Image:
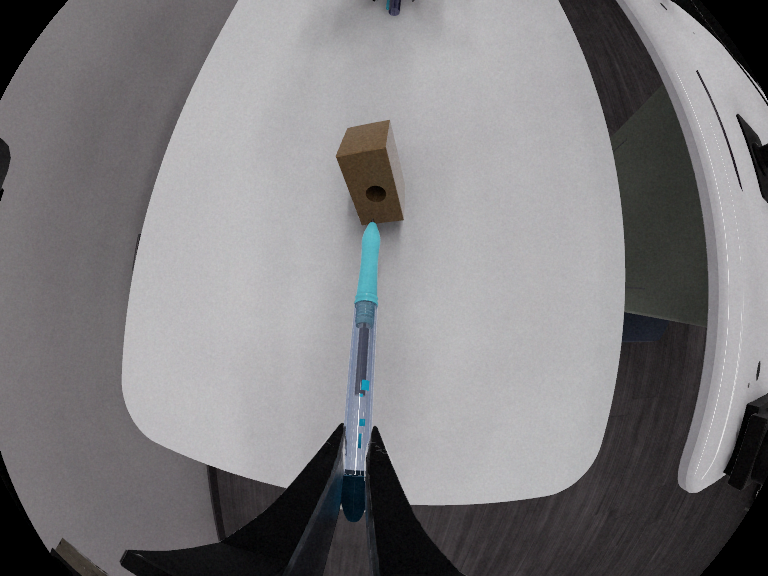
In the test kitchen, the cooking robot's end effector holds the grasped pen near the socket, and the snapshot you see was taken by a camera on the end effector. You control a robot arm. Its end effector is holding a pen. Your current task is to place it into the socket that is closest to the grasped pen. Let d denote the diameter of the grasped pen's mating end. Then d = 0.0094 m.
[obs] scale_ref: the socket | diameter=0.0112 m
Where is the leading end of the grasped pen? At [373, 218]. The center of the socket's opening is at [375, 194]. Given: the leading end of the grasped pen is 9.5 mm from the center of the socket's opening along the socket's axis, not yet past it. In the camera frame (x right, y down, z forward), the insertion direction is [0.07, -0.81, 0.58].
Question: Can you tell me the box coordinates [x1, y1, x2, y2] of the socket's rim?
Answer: [365, 185, 386, 202]

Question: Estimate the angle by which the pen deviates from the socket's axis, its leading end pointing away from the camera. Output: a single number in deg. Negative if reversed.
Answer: -1

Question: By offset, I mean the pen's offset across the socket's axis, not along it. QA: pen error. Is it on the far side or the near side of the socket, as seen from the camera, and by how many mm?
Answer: Far side, 9.7 mm

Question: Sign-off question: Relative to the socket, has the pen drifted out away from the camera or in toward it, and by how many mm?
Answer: Out away from the camera, 9.7 mm

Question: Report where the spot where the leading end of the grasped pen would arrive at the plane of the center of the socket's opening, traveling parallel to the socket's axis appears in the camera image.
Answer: [374, 207]

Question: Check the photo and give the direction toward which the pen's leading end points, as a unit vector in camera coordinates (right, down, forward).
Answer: [0.03, -0.83, 0.55]

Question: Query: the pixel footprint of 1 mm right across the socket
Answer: 1.8

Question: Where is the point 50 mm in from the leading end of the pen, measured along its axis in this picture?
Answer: [366, 296]

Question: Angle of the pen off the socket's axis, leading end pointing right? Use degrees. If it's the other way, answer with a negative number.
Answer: -2

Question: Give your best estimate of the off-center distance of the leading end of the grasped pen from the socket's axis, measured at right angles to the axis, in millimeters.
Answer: 9.7 mm
